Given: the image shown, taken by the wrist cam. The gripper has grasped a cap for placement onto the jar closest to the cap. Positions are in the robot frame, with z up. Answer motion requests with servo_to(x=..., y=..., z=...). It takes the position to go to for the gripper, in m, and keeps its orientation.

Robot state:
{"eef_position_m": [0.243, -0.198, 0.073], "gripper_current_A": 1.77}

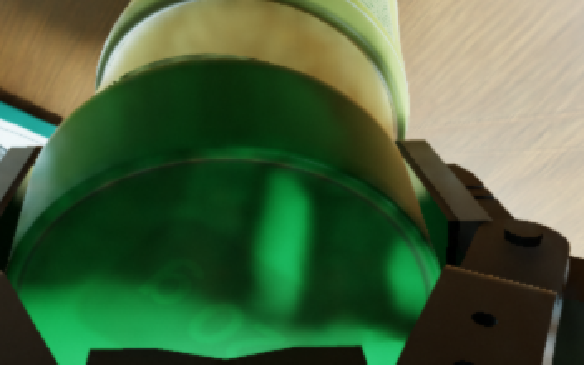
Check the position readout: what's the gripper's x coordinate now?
0.243 m
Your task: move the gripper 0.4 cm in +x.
servo_to(x=0.247, y=-0.198, z=0.073)
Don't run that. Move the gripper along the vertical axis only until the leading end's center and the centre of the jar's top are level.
servo_to(x=0.243, y=-0.198, z=0.064)
